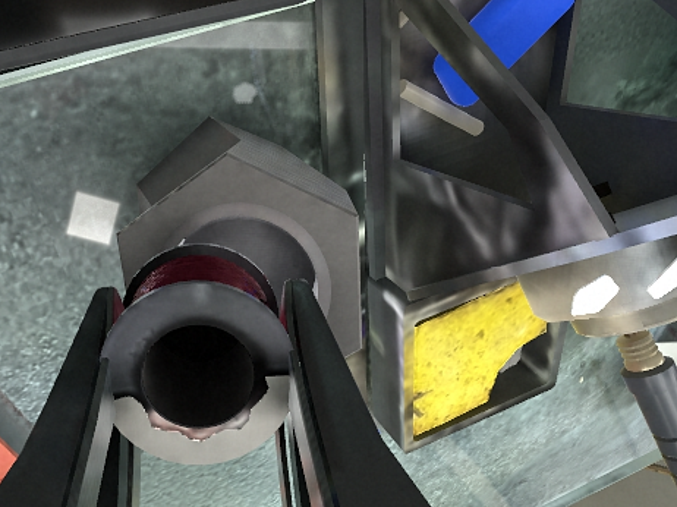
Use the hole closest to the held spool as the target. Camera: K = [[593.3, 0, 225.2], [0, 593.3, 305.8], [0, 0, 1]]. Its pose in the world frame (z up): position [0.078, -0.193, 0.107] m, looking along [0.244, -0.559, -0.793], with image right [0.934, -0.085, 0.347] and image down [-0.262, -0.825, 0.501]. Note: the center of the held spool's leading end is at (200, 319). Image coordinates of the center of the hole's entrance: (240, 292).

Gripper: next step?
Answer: Swing the held spool's rear end 8 deg left and 3 deg to the far side, pivoting on its leading end. Move the held spool 0.57 cm right and 0.48 cm to the near side. Then push it straight in.
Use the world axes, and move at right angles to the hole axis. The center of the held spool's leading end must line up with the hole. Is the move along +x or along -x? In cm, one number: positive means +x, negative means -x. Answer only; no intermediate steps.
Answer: +0.66
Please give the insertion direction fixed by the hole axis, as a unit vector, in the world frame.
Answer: [0.42, -0.26, -0.87]
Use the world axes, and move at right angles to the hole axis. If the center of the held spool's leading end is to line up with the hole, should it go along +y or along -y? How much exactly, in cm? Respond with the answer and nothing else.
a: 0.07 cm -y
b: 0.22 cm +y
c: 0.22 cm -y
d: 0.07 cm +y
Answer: b
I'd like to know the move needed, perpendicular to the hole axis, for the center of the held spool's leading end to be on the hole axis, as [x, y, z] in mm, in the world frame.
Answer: [6.6, 2.2, 2.5]
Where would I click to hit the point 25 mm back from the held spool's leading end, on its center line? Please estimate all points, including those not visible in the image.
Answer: (198, 375)
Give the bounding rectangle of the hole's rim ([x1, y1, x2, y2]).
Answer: [164, 215, 318, 362]
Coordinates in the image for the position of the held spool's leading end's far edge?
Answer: (177, 386)
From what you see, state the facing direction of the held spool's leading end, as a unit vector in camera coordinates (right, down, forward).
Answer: [-0.03, -0.33, 0.94]
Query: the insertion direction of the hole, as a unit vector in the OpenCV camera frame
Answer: [0.11, -0.33, 0.94]
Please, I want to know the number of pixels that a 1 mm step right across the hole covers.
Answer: 4.8
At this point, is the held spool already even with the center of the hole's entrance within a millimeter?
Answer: No
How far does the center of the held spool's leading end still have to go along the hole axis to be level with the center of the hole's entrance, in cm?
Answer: 0.94 cm
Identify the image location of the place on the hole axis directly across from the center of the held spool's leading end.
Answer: (235, 307)
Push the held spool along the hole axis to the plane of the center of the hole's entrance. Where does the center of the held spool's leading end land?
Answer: (207, 303)
